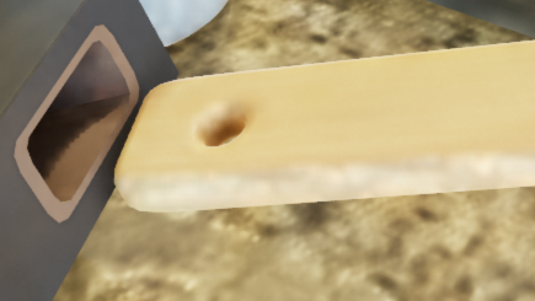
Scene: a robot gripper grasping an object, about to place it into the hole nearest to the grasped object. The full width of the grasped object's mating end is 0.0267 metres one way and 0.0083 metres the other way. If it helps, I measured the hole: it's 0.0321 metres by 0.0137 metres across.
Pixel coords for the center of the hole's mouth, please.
(82, 118)
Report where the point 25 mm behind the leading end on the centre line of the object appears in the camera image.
(268, 135)
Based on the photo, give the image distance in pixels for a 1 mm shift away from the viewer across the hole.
3.5
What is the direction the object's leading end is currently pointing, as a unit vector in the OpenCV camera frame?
[-0.84, 0.07, 0.54]
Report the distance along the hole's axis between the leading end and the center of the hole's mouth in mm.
2.1 mm
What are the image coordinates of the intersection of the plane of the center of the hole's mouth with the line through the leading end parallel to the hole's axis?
(125, 148)
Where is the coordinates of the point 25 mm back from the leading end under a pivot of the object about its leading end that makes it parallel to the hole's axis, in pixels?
(261, 121)
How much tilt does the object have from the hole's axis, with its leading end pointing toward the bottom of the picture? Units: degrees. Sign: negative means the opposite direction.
-6
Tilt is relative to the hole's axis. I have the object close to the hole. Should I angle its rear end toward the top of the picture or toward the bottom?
Top
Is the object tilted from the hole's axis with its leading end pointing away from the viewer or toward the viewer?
Toward
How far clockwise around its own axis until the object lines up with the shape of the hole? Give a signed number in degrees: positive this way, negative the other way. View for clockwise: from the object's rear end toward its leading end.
+7
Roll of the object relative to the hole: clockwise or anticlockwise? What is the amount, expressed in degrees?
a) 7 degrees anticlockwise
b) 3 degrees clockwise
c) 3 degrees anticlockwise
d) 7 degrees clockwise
a
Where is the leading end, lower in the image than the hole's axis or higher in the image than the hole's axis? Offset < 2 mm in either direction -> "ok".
Lower
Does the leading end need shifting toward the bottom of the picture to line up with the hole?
No
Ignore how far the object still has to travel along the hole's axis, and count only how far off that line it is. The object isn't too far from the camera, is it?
Yes, it is.
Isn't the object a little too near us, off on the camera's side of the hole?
No
